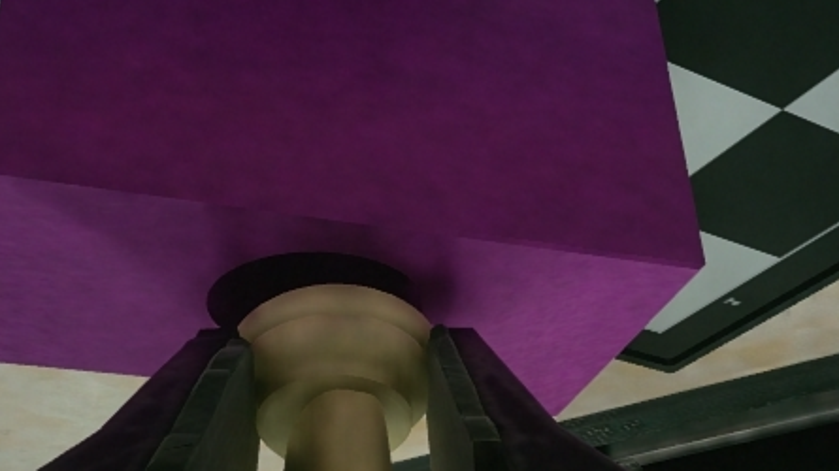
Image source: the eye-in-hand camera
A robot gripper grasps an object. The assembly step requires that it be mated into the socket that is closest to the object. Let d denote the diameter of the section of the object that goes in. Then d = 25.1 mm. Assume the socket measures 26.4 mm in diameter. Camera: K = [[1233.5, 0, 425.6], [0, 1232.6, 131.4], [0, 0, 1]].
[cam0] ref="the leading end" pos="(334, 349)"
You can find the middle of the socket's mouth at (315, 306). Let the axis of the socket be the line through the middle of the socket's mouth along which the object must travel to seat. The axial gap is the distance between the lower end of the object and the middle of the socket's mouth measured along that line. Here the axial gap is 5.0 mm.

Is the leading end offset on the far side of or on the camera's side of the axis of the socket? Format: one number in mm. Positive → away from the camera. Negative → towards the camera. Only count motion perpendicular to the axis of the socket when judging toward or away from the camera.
2
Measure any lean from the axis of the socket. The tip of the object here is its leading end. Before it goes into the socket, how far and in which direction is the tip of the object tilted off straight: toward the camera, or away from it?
12° away from the camera
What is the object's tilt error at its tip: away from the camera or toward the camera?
The tip is off by 12° away from the camera.
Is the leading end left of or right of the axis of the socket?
Right
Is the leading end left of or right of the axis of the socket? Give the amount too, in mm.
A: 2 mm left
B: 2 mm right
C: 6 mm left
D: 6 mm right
B
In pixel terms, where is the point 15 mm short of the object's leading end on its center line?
(334, 455)
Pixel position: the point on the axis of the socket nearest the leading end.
(314, 343)
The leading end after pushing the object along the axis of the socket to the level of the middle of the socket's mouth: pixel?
(335, 312)
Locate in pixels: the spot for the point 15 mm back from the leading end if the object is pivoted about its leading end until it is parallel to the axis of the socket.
(333, 469)
